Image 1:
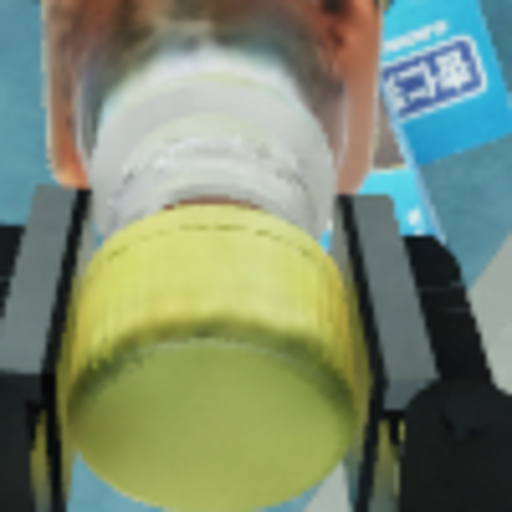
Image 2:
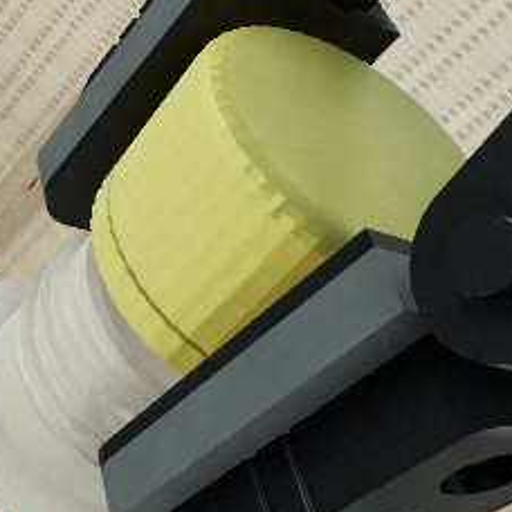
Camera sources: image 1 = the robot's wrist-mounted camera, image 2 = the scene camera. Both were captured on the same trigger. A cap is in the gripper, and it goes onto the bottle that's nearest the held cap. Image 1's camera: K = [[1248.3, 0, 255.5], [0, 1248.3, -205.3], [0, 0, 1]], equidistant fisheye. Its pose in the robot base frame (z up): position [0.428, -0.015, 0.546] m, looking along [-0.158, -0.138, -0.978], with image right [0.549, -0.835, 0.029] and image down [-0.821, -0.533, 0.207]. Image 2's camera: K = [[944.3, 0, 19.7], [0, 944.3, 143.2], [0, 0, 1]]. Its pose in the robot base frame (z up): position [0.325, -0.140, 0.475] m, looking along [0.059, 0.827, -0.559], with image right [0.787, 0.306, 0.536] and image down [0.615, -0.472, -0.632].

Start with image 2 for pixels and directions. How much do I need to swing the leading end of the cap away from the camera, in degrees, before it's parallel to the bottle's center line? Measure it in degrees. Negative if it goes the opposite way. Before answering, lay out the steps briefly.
Leading end at (224, 279)
20 mm back along its center line: (349, 147)
If it were straight, that would be at (373, 154)
The difference has a component of 9.6 px towards the camera
At about 4.11 px/mm, that's 9.6 / 4.11 = 2.3 mm
Its tail end leans asin(2.3 / 20) = 7° that way, so its leading end points away from the camera
So: -7

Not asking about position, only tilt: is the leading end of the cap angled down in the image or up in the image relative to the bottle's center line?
down

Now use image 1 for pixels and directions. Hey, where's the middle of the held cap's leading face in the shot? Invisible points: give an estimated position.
(212, 301)

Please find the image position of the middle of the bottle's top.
(212, 270)

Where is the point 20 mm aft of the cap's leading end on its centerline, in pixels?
(212, 428)

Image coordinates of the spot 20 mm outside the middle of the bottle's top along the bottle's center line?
(211, 371)

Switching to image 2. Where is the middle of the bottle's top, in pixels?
(183, 313)

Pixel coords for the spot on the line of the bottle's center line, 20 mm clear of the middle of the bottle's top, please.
(320, 198)

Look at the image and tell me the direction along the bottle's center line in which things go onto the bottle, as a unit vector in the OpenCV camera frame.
[-0.54, 0.63, 0.56]

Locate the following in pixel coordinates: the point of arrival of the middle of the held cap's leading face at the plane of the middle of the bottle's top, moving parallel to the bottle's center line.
(183, 313)

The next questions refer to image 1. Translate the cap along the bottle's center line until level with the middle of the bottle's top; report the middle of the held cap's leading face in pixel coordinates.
(212, 271)
